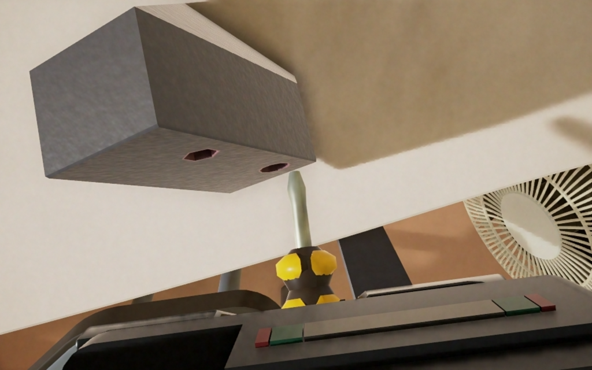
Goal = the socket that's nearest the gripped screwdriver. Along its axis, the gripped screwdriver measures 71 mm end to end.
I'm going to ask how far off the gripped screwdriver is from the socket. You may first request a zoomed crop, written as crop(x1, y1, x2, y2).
crop(170, 90, 370, 290)
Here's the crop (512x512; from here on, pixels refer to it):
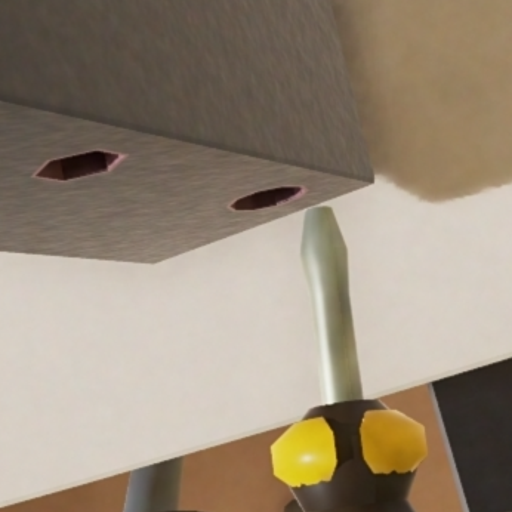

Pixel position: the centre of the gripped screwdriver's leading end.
(318, 210)

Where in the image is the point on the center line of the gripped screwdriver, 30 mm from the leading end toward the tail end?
(354, 477)

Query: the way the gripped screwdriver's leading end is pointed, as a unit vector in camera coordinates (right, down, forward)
[-0.13, -0.97, 0.22]

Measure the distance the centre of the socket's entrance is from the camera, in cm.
16.2 cm

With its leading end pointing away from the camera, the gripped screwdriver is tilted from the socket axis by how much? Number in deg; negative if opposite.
1.8

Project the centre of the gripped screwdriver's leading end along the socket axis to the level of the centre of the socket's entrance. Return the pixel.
(310, 177)

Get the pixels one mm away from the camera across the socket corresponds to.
2.0

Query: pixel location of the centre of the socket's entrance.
(267, 198)

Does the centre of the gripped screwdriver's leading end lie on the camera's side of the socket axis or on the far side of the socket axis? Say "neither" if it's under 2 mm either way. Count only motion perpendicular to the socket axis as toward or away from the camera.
camera's side

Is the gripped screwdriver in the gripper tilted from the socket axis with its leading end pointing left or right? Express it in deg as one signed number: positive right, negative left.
6.0

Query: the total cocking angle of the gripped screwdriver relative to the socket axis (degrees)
6.2°
